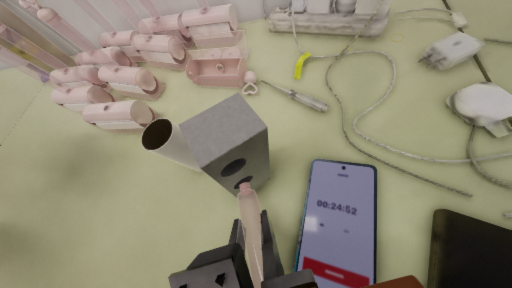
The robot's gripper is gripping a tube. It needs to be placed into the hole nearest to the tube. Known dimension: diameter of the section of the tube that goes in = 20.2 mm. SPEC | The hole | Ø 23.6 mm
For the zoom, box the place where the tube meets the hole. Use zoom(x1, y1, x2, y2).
zoom(220, 150, 330, 260)
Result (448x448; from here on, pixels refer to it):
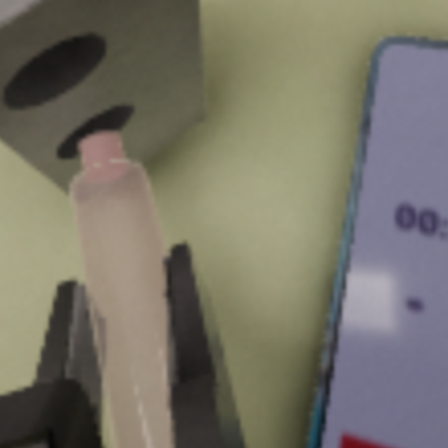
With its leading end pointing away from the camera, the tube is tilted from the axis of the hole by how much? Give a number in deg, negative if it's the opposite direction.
5
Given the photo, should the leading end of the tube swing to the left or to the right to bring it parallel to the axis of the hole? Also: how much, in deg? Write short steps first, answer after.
Leading end at (99, 140)
50 mm back along its center line: (145, 354)
If it were straight, that would be at (211, 321)
The difference has a component of 72.7 px to the left
At about 4.62 px/mm, that's 72.7 / 4.62 = 15.7 mm
Its back end leans asin(15.7 / 50) = 18° that way, so its leading end points to the right
Answer: 18° left
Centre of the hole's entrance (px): (96, 132)
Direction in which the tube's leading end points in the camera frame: [-0.24, -0.80, 0.54]
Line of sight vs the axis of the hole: 73°
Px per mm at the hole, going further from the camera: 1.1
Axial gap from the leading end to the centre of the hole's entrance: 2.7 mm
